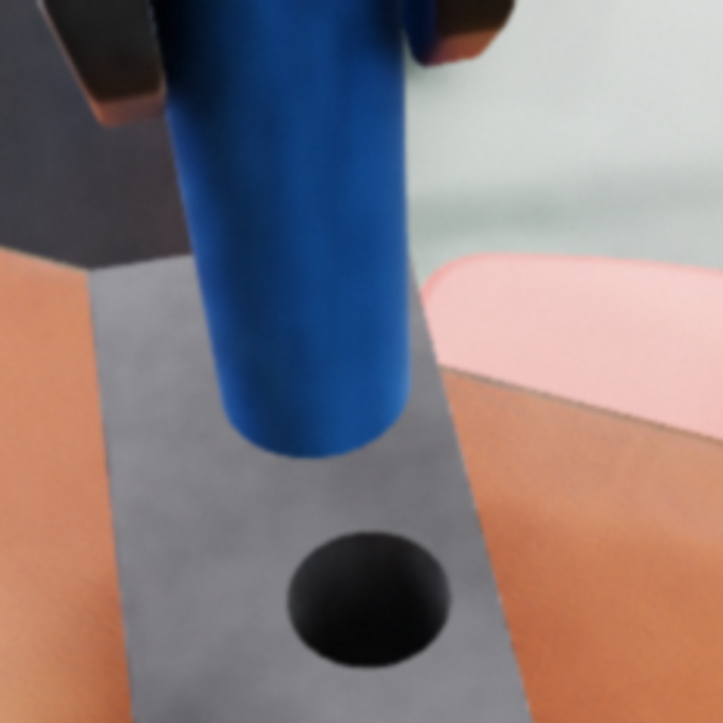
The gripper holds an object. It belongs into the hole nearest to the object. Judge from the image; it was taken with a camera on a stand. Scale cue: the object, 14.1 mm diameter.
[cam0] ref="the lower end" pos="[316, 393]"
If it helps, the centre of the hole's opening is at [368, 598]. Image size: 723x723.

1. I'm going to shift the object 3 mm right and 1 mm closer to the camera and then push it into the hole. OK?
Yes. It's already straight, so go ahead.
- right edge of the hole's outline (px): [450, 592]
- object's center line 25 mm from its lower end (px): [284, 93]
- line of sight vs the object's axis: 43 degrees
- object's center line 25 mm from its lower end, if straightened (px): [289, 97]
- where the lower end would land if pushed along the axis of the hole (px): [333, 589]
